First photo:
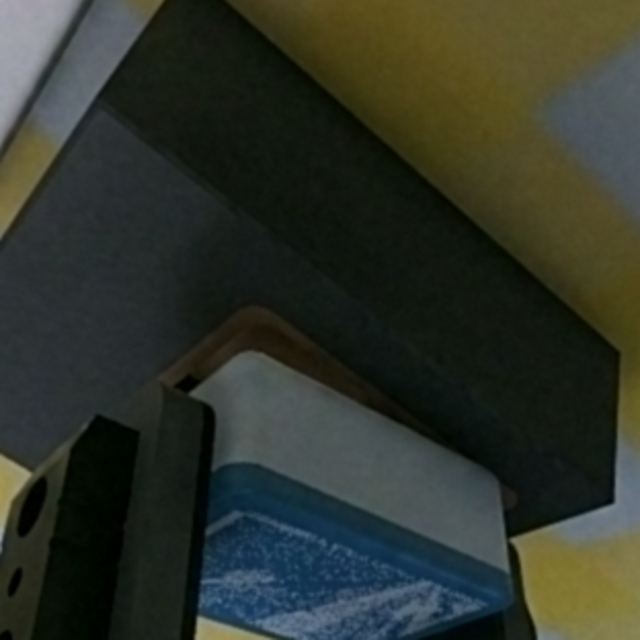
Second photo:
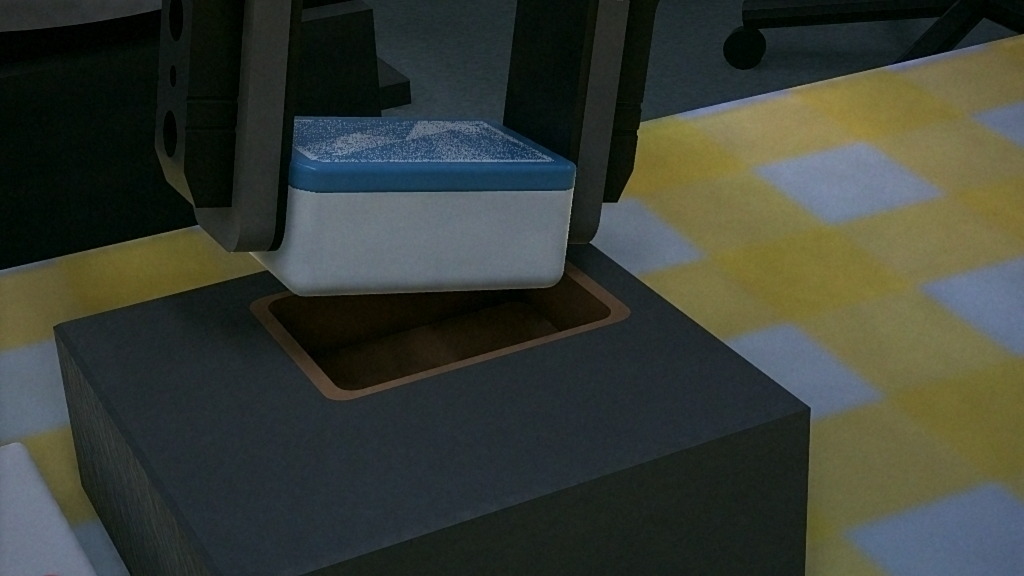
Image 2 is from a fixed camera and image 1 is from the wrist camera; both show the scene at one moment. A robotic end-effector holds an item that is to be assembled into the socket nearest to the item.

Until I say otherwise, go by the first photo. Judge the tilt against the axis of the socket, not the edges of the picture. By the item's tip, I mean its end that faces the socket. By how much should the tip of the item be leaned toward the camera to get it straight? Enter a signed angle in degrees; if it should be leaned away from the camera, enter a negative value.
-2°
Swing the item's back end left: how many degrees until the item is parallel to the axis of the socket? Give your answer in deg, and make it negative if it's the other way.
+14
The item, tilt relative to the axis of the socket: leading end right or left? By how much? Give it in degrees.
14° left
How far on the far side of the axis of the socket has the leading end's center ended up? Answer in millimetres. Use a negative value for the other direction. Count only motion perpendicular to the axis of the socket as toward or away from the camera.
-7
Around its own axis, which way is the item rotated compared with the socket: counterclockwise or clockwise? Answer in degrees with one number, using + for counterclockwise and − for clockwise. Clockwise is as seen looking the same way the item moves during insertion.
-2
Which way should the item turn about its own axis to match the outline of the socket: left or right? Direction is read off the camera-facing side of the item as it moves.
left
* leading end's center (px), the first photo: (306, 459)
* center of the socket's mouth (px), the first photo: (316, 453)
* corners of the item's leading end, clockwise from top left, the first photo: (110, 449), (247, 336), (502, 469), (347, 544)
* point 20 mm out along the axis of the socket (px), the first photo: (279, 576)
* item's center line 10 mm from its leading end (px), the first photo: (305, 527)
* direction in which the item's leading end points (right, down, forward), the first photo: [0.04, -0.83, 0.56]
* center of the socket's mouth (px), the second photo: (437, 308)
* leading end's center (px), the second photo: (392, 264)
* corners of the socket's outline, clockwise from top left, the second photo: (262, 303), (518, 235), (618, 315), (343, 394)
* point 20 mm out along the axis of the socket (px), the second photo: (428, 185)
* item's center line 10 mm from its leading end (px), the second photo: (398, 199)
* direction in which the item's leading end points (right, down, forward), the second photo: [-0.11, 0.95, 0.29]
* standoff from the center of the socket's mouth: 6 mm
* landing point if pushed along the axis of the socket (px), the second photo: (395, 301)
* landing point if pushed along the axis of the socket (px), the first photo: (317, 423)
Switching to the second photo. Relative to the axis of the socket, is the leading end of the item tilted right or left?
left
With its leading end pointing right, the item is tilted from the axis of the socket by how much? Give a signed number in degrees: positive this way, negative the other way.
-10
